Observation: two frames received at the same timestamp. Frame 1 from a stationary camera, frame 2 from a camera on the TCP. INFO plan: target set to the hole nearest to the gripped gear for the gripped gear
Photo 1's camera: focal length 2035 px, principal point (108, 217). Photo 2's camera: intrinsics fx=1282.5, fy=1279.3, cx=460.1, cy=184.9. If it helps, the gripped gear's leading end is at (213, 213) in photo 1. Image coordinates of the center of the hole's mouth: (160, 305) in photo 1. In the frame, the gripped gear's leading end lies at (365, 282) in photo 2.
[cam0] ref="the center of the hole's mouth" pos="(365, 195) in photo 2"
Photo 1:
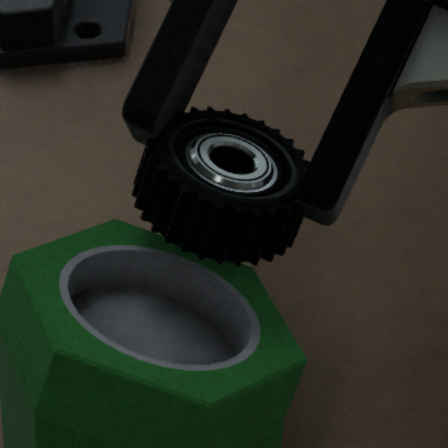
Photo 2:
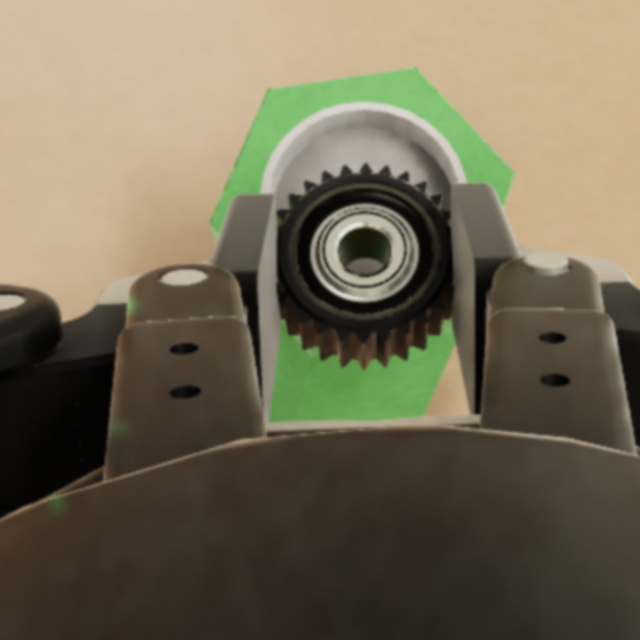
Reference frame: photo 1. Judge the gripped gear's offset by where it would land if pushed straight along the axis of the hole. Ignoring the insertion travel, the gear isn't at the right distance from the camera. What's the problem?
It's too far from the camera.
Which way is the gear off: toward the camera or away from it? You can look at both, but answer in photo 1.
Away from the camera, 17 mm.
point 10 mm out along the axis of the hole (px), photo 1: (177, 255)
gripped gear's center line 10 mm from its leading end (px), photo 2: (364, 255)
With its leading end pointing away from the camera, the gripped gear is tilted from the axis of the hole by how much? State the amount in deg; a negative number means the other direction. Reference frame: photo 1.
6.7
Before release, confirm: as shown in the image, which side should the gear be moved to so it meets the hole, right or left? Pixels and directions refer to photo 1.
Left
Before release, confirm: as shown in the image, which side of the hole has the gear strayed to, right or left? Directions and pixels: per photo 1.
Right
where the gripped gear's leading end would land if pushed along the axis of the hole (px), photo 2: (364, 299)
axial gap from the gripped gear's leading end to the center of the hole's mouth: 10 mm
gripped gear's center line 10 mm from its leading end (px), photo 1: (229, 167)
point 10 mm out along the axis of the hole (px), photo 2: (365, 173)
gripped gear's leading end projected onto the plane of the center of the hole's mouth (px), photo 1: (196, 260)
